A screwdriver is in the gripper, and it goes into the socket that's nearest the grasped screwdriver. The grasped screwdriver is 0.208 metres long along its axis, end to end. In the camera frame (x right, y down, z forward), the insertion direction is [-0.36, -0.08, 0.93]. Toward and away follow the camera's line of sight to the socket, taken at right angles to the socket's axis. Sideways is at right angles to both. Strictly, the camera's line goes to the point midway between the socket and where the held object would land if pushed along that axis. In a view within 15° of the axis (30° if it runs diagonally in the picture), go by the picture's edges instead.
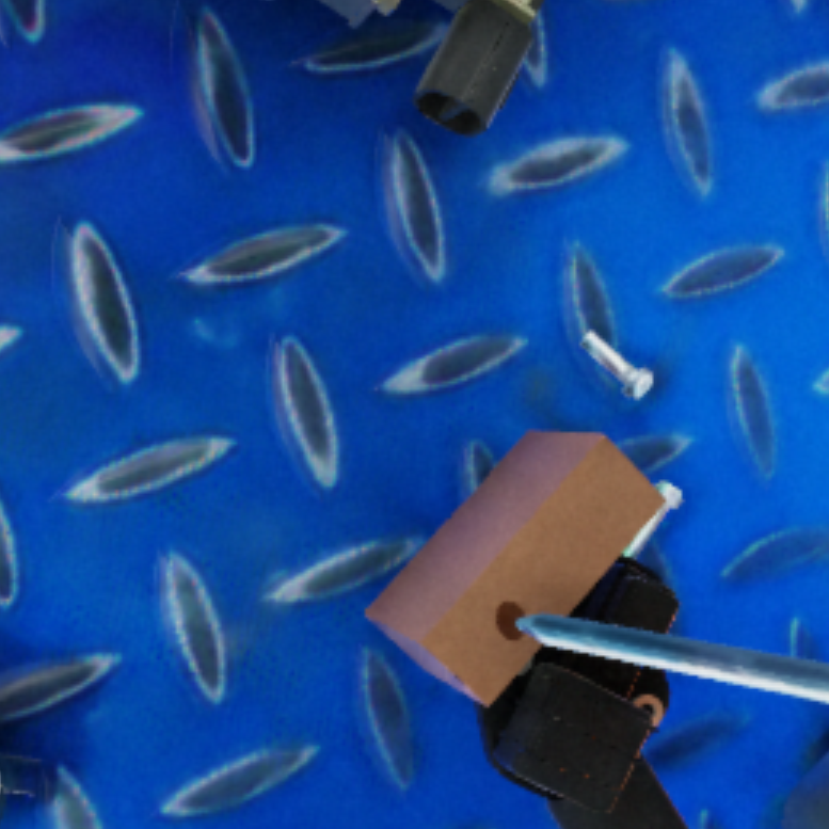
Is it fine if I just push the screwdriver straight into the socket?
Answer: No. Swing the screwdriver's back end 4° toward the bottom of the picture and 11° to the near side, pivoting on its leading end. Then slide it straight in.
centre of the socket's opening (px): [511, 621]
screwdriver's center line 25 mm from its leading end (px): [603, 643]
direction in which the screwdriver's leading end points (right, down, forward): [-0.55, -0.07, 0.83]
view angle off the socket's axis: 21°
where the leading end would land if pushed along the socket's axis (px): [511, 619]
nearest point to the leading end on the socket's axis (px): [520, 624]
